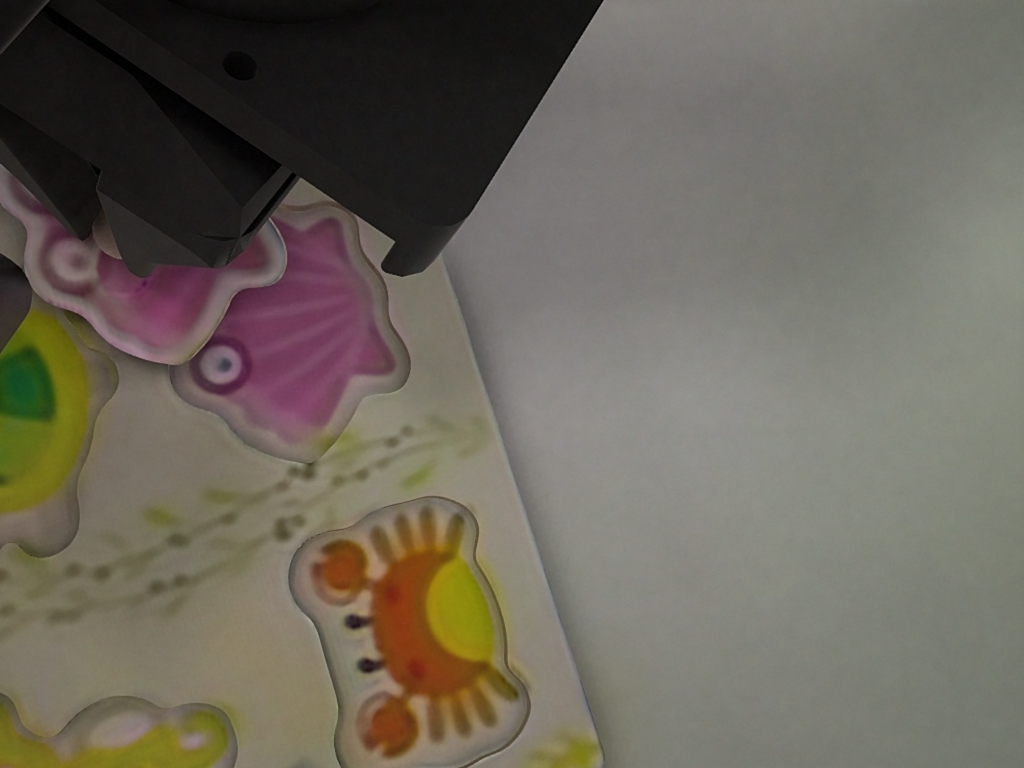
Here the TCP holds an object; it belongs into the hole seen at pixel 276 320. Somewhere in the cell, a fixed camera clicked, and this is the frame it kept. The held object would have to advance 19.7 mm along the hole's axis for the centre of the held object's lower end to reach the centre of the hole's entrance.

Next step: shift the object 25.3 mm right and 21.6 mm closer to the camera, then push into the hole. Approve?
No. Tilt the object's tail end 11° right and 19° farther from the camera, pivoting on its lower end. Then make that move, and guide it straight in.

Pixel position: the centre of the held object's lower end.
(141, 209)

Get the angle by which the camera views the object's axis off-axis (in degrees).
14°

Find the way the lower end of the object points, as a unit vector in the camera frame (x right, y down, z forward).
[-0.08, -0.13, 0.99]

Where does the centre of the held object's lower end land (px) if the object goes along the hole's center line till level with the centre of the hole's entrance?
(150, 241)
